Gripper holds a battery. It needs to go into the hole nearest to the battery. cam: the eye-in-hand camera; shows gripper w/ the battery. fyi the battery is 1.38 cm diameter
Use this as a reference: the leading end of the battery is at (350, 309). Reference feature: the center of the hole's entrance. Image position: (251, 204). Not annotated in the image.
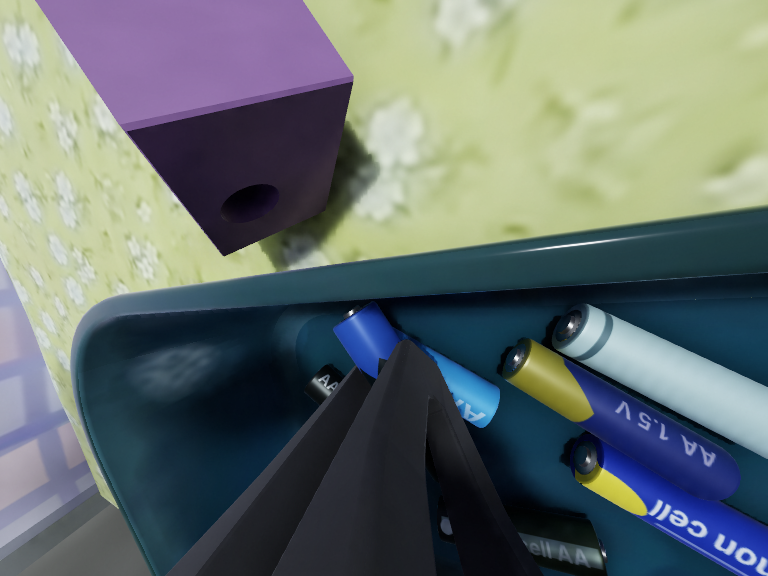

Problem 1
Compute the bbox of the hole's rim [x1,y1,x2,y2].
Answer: [220, 184, 279, 223]

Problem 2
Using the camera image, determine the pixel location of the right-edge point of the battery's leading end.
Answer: (369, 297)

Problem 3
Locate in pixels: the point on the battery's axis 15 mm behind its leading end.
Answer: (380, 354)

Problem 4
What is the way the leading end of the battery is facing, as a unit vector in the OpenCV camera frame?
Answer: [-0.56, -0.83, 0.01]

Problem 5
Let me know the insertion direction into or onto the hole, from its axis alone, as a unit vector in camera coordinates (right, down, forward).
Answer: [-0.56, -0.83, 0.00]

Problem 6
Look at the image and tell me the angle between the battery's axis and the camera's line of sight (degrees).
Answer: 89°

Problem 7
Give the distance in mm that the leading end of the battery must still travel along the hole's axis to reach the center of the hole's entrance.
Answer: 35.8 mm

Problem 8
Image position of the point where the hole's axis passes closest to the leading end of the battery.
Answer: (331, 322)

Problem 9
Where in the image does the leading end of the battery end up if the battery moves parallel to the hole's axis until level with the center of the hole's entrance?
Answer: (277, 202)

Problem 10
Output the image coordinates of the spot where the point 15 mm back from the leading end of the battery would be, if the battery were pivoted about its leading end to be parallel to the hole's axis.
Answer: (380, 354)

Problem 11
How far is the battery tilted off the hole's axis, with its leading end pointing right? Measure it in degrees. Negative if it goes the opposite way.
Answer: 0

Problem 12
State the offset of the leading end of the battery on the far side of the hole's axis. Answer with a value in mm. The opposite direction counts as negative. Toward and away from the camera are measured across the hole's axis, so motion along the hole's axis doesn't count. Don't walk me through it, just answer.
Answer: 4.8

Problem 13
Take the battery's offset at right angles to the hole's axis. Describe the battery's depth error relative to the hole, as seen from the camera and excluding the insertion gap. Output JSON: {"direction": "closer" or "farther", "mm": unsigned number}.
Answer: {"direction": "farther", "mm": 4.8}
